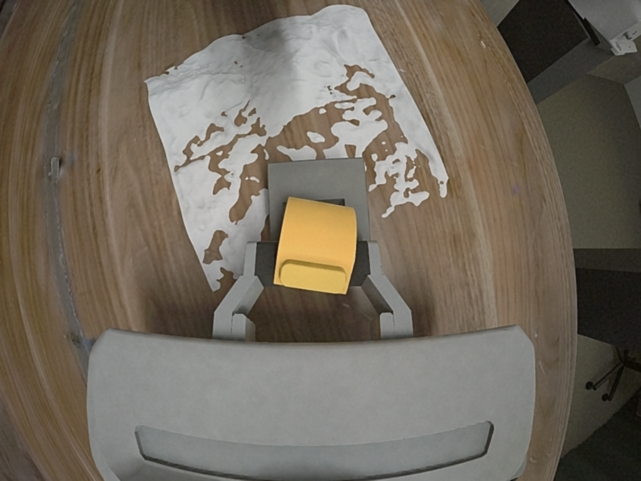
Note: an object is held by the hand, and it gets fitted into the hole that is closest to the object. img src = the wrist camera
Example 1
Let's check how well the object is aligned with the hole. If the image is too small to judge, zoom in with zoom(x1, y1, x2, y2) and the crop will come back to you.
zoom(250, 180, 370, 300)
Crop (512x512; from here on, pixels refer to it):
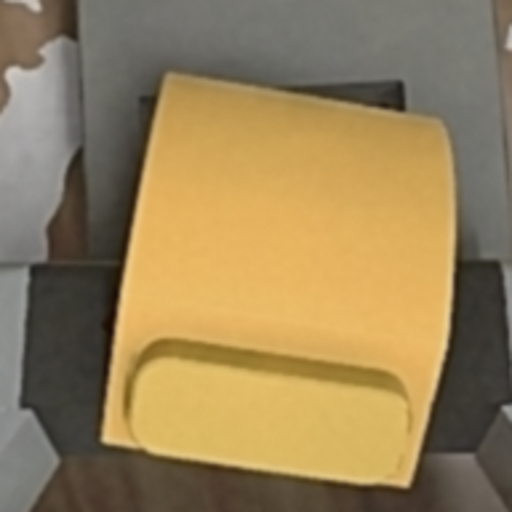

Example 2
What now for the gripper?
Swing the object's top 23.0° toward the top of the picture, pivoting on its leading end. Twist it 13.7° anticlockwise, as seen from its top. Shift the object 0.9 mm toward the top of the picture. Then slide it straight in.

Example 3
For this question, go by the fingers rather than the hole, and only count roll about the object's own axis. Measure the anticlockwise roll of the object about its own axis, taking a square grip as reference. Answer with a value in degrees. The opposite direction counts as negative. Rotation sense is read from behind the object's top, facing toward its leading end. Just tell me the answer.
-10.1

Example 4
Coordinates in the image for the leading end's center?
[279, 223]

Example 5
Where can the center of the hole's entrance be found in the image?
[279, 219]

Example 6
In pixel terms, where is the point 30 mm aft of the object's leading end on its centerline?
[284, 333]

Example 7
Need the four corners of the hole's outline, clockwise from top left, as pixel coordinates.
[138, 96], [403, 79], [422, 343], [154, 361]

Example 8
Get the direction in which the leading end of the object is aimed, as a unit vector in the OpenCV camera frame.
[-0.03, -0.37, 0.93]

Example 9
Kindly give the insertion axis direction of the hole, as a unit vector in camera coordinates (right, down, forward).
[-0.02, 0.02, 1.00]

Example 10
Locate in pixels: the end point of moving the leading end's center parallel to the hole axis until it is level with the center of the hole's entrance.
[279, 226]
